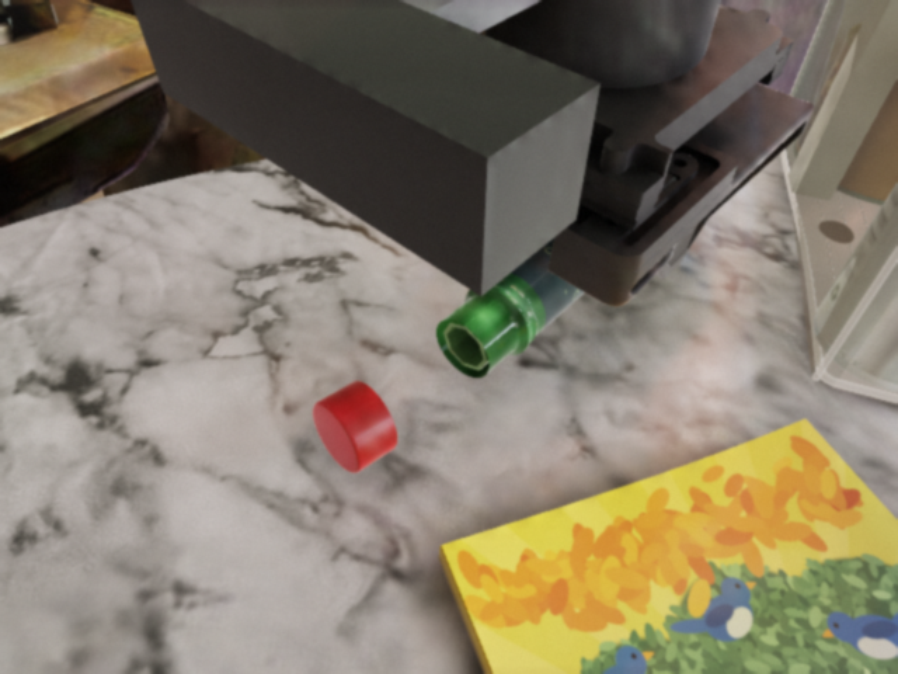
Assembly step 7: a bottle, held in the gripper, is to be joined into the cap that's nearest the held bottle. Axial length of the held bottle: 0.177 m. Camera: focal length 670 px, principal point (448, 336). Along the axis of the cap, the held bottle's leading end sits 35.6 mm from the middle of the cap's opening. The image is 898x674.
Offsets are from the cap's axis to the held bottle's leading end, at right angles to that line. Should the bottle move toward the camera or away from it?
away
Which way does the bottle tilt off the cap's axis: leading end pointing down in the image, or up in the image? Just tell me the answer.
Down
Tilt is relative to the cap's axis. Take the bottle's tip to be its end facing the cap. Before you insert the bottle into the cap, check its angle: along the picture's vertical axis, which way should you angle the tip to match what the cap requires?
Up
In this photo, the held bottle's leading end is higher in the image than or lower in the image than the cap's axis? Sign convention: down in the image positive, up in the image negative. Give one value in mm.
-3
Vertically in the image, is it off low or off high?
High
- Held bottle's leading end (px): (462, 349)
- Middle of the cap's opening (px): (373, 415)
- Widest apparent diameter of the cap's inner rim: 75 px
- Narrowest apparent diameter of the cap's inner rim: 29 px
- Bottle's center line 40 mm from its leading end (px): (536, 287)
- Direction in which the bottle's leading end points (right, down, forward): [-0.66, 0.53, -0.53]
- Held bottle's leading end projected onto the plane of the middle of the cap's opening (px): (373, 402)
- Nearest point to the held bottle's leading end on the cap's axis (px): (460, 362)
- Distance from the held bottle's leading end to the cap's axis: 6 mm
